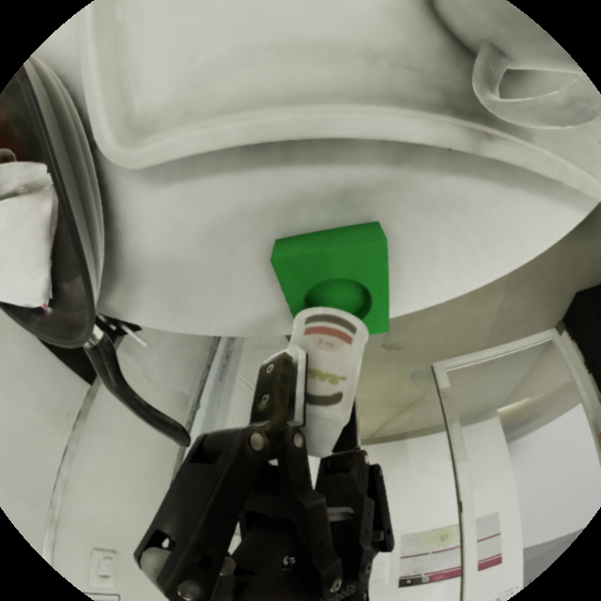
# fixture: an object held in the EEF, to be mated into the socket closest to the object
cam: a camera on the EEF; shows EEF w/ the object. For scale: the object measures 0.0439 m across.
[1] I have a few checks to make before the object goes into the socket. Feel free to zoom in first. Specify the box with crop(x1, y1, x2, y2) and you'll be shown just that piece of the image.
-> crop(180, 240, 450, 510)
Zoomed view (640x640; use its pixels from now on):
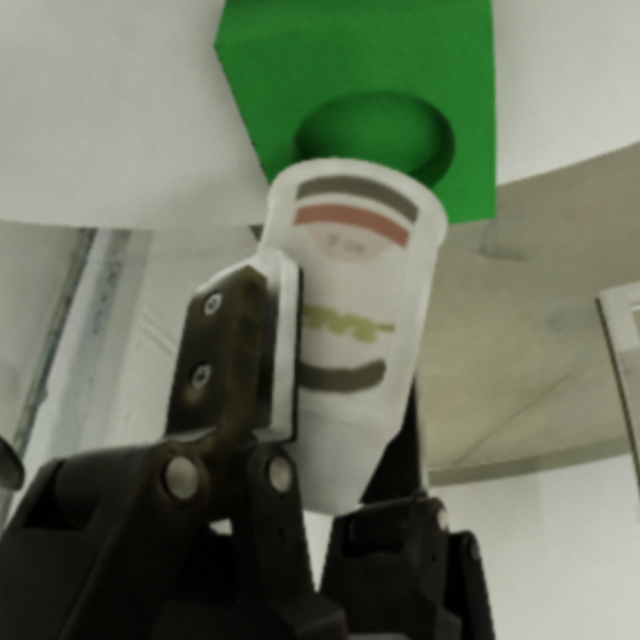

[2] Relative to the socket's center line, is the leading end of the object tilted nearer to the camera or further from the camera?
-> nearer

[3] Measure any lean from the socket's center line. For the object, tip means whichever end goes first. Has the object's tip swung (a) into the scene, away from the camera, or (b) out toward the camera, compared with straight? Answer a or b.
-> b

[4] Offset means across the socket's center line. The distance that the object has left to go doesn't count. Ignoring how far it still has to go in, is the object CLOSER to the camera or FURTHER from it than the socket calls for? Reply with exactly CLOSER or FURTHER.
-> CLOSER

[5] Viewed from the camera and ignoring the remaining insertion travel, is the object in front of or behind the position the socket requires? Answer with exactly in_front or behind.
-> in_front

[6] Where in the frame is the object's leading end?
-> [358, 210]

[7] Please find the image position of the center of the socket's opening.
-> [373, 154]

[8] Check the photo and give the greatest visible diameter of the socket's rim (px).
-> 165 px

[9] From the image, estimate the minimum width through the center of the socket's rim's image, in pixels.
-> 118 px

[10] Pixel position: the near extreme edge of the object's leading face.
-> [350, 156]

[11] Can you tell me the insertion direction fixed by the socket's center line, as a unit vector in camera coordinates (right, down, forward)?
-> [0.05, -0.69, 0.72]

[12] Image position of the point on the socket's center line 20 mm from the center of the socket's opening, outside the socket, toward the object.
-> [377, 209]

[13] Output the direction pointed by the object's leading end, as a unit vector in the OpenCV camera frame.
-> [0.26, -0.78, 0.57]

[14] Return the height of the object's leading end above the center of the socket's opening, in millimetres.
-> 24 mm

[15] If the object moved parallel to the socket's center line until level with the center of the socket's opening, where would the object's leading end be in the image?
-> [355, 142]

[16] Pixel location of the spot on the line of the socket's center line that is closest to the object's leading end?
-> [378, 221]
